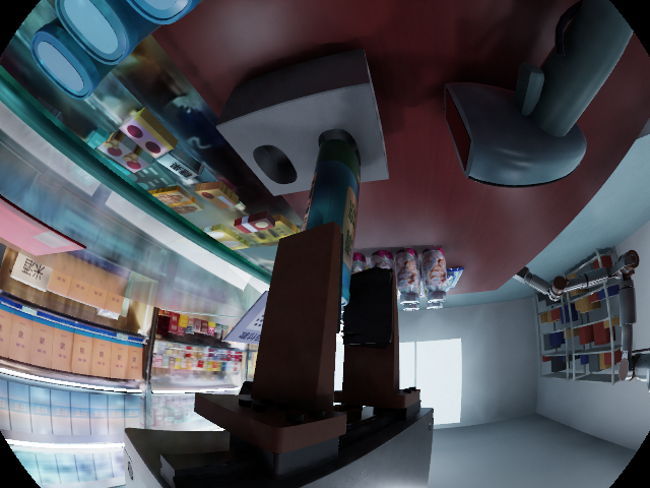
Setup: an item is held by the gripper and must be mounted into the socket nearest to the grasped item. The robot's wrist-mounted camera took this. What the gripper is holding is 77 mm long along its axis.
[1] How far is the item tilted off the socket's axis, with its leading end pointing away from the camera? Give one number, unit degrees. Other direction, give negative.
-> 1
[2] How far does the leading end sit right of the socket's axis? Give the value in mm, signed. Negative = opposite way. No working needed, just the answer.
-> 0.2
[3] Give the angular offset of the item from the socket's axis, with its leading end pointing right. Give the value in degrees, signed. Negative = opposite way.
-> 6
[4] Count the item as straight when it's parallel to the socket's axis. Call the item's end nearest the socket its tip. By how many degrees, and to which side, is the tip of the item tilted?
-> 6° to the right
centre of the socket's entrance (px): (340, 153)
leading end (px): (340, 163)
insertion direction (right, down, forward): [0.04, -0.92, 0.39]
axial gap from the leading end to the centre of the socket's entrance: 7.8 mm
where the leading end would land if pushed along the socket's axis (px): (340, 153)
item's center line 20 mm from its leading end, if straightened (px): (340, 191)
